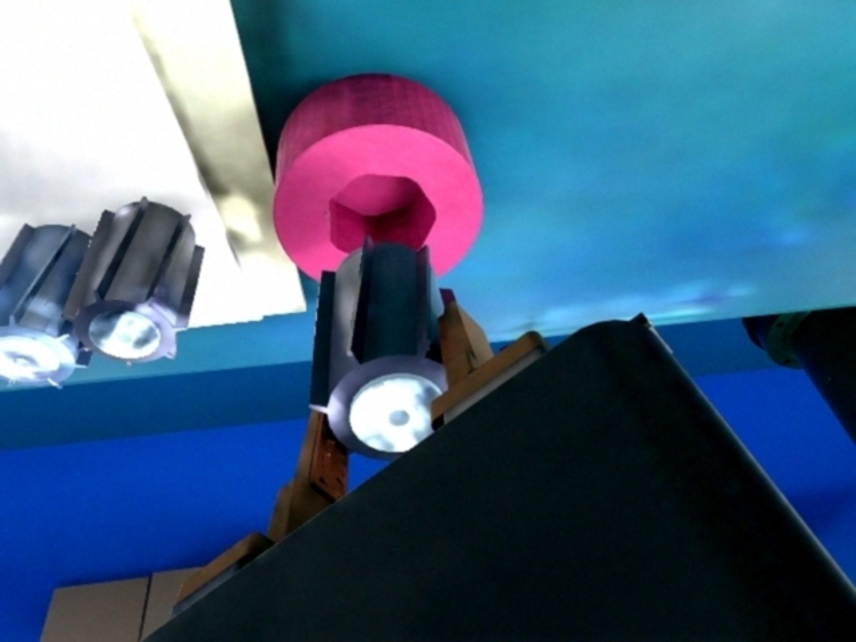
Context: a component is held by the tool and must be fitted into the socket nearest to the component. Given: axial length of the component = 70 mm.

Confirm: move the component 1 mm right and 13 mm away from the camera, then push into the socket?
Not yet. Swing the component's rear end 13 deg away from the camera, pivoting on its leading end. Then make that move, and guide it straight in.
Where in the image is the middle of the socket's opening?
(380, 220)
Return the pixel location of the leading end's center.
(384, 290)
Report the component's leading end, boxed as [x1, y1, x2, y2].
[330, 241, 437, 333]
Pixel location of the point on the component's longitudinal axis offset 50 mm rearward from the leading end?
(394, 373)
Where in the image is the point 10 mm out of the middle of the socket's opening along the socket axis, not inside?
(381, 234)
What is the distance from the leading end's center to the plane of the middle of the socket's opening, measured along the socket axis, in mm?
59 mm
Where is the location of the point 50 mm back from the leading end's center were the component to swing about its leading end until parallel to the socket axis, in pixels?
(396, 398)
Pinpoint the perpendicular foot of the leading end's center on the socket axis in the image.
(390, 314)
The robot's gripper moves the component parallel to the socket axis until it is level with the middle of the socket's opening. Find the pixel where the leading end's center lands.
(374, 196)
